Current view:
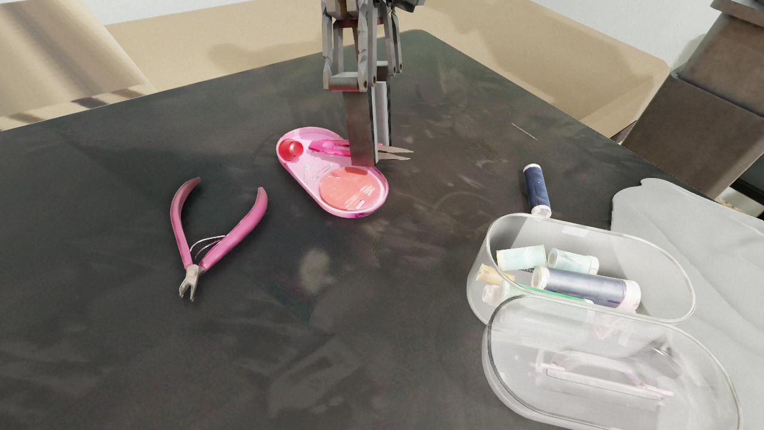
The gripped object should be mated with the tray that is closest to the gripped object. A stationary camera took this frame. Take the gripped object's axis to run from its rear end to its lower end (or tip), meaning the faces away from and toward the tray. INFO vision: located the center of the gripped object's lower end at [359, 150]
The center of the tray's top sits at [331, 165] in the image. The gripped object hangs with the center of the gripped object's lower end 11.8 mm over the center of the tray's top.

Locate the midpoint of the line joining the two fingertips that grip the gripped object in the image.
[372, 155]
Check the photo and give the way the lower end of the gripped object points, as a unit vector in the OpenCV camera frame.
[0.08, 0.75, 0.66]
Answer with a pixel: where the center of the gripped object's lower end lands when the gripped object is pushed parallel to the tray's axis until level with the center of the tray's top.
[358, 161]
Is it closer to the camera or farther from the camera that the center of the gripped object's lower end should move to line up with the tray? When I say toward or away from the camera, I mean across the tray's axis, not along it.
Closer
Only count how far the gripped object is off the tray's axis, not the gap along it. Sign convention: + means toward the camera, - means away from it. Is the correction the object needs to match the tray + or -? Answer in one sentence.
The correction is +.
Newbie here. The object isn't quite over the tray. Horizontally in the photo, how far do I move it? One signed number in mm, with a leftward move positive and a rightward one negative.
+24.5 mm
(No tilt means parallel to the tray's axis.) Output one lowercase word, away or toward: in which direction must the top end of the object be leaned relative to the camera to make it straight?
toward
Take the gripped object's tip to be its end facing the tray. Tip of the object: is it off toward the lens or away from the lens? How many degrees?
Toward the lens, 7°
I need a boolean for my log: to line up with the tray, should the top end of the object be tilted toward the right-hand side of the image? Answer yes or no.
yes
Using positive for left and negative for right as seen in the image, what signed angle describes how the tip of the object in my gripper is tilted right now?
-10°
